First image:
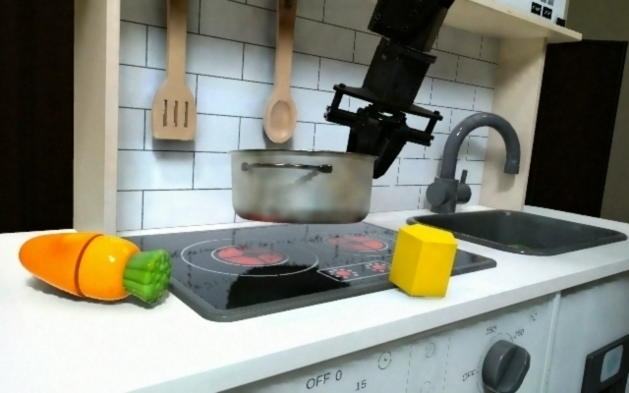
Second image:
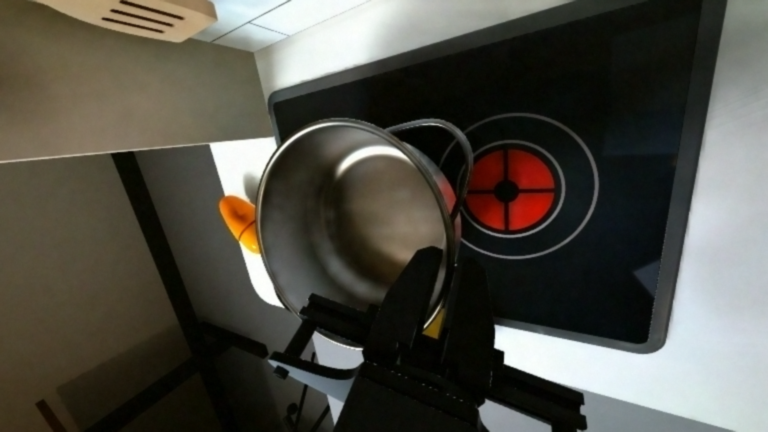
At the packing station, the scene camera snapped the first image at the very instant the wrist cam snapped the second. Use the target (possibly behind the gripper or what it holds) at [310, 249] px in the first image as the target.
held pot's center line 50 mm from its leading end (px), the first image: [302, 158]
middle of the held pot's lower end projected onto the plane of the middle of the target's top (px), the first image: [298, 254]
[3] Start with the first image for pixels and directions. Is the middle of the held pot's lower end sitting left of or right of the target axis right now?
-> left
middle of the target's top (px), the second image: [421, 199]
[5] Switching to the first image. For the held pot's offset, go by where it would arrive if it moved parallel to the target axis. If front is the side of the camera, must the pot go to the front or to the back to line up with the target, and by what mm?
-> To the back, 17 mm.
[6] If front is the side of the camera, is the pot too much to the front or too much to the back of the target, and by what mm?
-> Too much to the front, 17 mm.
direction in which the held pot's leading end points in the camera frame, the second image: [0.45, -0.18, 0.88]
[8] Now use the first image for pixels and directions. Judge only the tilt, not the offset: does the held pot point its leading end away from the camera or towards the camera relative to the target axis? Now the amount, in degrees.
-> towards, 7.7°
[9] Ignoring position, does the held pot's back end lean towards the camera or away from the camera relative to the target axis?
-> away
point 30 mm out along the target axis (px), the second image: [404, 212]
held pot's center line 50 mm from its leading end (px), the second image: [338, 240]
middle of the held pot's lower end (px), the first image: [300, 220]
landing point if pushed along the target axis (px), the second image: [400, 209]
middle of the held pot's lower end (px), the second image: [382, 221]
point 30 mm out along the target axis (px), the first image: [313, 215]
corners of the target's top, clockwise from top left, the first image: [120, 239], [354, 219], [490, 259], [219, 311]
